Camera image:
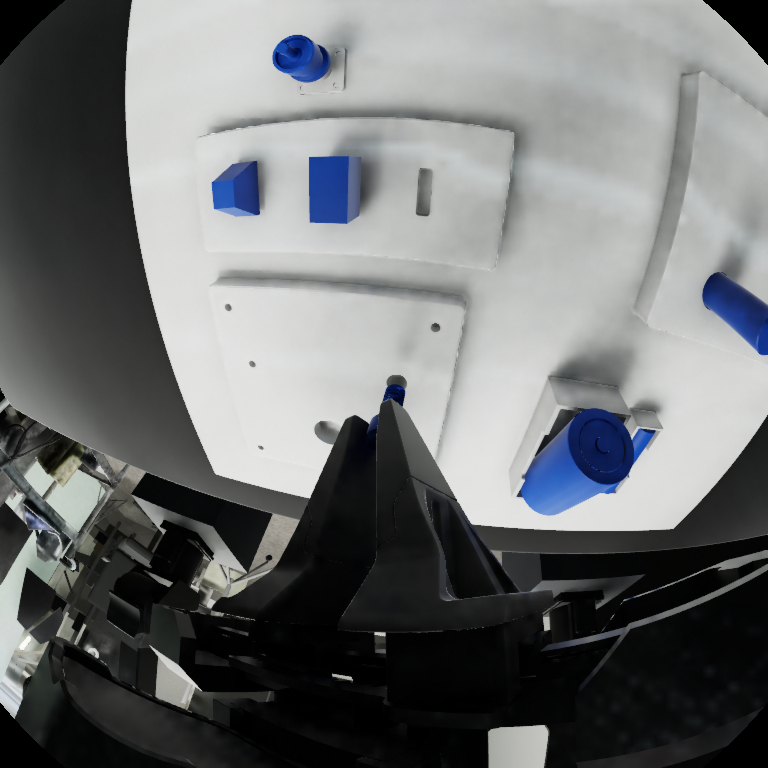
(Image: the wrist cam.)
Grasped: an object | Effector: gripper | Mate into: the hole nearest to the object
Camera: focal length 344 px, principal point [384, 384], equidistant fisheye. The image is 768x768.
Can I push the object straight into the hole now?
No. Move the object 3.7 mm away from the camera. Then slide it straight in.
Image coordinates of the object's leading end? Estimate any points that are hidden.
[395, 391]
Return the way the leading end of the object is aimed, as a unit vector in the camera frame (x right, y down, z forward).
[0.17, -0.59, 0.79]
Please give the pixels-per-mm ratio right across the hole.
2.3
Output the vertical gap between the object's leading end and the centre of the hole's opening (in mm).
10.4 mm
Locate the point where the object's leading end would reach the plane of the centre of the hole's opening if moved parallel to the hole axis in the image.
[399, 376]
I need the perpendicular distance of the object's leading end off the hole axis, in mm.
3.8 mm
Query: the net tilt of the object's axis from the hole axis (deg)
0 degrees
